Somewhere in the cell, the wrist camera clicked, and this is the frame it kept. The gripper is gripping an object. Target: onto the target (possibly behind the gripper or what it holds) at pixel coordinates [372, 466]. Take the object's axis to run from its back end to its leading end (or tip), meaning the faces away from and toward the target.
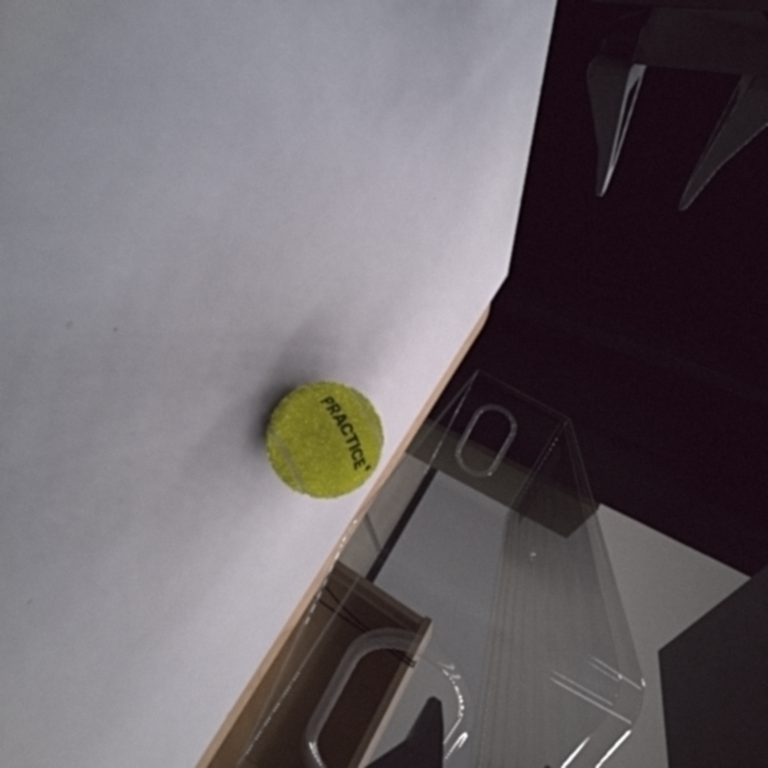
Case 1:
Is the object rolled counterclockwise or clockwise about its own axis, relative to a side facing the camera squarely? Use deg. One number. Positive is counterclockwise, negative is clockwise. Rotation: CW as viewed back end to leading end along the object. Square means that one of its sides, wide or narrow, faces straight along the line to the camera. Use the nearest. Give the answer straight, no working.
27

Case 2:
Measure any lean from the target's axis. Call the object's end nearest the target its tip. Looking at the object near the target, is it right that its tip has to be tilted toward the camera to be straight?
No

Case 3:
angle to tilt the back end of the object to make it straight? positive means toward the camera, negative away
+9°

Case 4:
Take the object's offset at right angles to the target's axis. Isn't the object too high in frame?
Yes

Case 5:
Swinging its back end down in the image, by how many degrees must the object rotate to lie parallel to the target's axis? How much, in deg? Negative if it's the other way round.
-1

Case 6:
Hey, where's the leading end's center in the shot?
(408, 483)

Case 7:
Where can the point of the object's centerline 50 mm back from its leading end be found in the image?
(495, 533)

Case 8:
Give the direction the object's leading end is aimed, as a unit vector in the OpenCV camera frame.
[-0.87, -0.46, 0.21]

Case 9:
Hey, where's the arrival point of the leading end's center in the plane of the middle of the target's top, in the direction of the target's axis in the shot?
(372, 463)
